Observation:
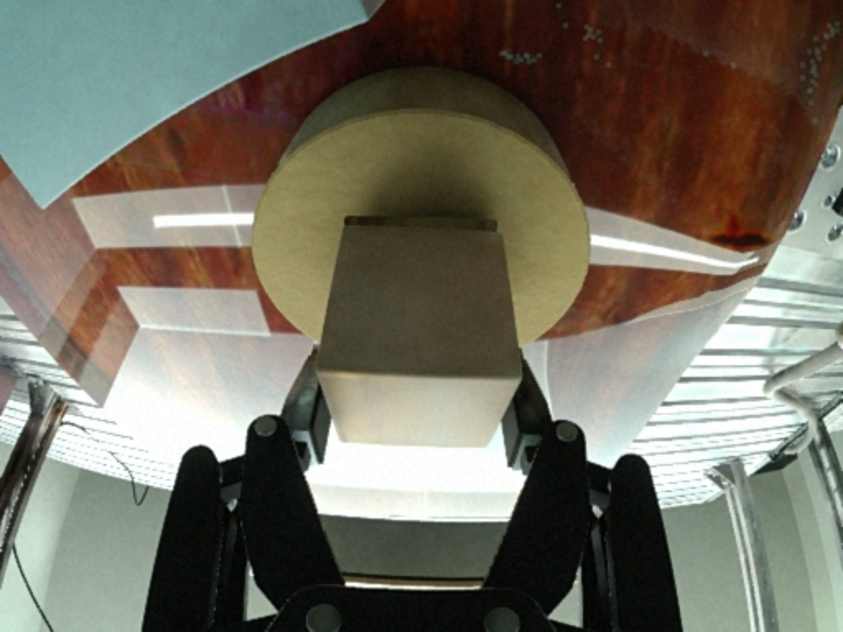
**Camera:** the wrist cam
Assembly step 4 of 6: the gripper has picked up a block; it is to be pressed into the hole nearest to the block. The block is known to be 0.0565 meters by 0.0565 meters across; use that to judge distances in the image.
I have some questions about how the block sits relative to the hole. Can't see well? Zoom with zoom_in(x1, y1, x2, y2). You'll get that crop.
zoom_in(270, 140, 580, 450)
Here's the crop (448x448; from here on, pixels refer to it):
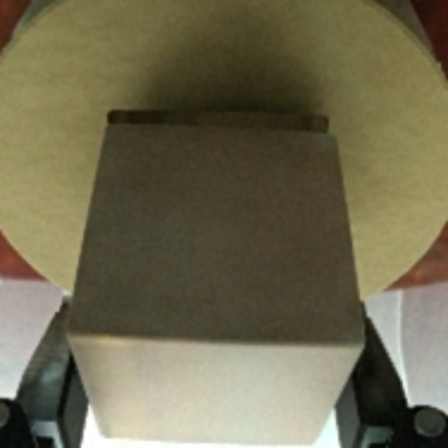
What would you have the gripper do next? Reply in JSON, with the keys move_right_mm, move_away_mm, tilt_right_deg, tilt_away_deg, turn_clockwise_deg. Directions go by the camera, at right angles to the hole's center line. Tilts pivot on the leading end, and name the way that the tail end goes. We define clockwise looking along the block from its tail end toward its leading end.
{"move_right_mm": -0.2, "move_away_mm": 3.4, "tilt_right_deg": -1, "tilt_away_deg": -4, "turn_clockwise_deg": -2}
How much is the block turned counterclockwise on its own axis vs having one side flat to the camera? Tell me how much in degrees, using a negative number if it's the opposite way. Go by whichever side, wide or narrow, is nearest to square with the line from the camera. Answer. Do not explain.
-1
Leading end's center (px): (217, 202)
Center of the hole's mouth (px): (216, 193)
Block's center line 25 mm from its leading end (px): (214, 277)
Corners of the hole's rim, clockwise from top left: (106, 109), (330, 116), (305, 262), (125, 257)
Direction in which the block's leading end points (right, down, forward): [0.02, -0.80, 0.60]
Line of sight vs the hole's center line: 43 degrees
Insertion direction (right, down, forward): [0.03, -0.75, 0.66]
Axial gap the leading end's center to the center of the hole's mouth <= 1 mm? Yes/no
No
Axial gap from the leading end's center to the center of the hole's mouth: 0.70 cm
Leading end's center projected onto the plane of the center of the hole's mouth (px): (217, 185)
